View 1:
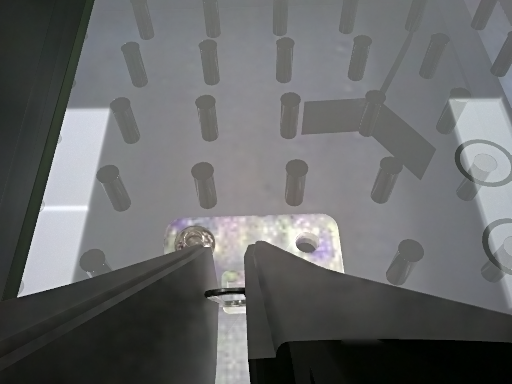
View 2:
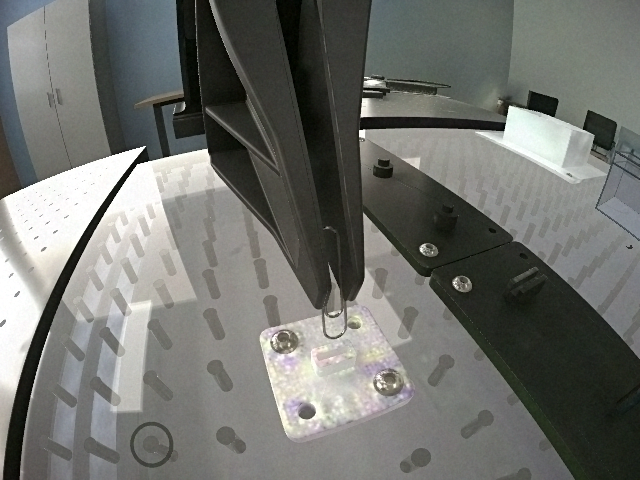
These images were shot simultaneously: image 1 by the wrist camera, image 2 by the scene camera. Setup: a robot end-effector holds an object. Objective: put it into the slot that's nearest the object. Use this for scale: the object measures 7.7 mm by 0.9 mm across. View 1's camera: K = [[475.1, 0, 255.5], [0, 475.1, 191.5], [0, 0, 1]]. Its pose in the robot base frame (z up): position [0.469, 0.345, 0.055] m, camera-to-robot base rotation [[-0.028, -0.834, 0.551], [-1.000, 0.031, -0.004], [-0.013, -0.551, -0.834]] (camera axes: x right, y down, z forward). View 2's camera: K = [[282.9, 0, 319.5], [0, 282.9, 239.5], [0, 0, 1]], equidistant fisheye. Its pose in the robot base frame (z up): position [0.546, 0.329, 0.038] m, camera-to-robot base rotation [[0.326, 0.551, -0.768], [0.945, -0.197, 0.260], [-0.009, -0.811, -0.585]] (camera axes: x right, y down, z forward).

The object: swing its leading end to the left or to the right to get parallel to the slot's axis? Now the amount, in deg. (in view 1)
left, 2.6°

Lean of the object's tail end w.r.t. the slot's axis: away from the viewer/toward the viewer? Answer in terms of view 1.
toward

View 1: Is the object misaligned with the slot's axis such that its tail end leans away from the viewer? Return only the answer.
no

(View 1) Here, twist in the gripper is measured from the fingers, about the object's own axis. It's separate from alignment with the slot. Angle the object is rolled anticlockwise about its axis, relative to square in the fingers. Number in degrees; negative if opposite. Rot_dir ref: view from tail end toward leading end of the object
0.4

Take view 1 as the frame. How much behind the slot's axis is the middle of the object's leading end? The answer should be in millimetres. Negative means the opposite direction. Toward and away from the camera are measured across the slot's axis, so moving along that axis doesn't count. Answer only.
-4.0
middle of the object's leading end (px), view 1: (241, 304)
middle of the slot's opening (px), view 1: (252, 285)
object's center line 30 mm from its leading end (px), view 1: (227, 294)
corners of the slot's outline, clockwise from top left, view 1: (227, 281), (276, 279), (277, 290), (227, 291)
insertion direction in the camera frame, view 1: [0.01, 0.55, 0.83]
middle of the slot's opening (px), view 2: (333, 352)
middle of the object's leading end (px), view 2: (335, 338)
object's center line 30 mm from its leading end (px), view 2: (329, 244)
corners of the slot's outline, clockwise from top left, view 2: (316, 354), (347, 345), (350, 350), (319, 360)
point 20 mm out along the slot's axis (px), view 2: (336, 309)
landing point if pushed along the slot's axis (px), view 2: (335, 340)
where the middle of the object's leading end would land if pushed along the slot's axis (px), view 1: (241, 305)

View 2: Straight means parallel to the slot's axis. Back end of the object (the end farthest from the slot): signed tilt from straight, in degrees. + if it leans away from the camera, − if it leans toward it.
16.7°

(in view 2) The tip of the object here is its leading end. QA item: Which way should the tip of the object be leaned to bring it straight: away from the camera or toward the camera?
The tip should be leaned 16.7° away from the camera.
